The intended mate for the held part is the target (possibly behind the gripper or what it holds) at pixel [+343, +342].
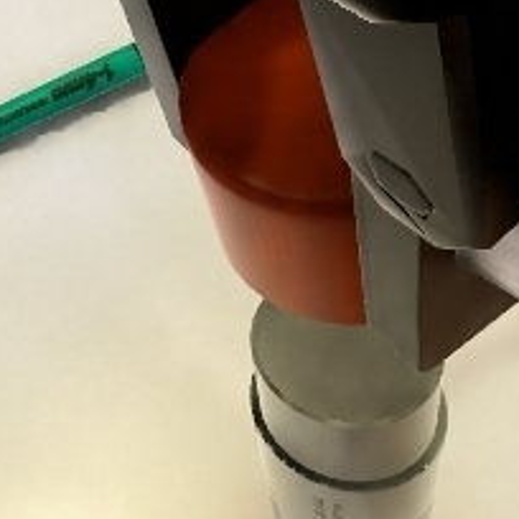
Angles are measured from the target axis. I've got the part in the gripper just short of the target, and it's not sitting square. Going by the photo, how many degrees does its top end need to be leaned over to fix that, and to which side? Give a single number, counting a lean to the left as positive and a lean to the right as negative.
-2.8°
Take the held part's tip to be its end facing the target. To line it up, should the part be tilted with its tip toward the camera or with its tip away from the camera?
Tilt it 5.8° with its tip toward the camera.
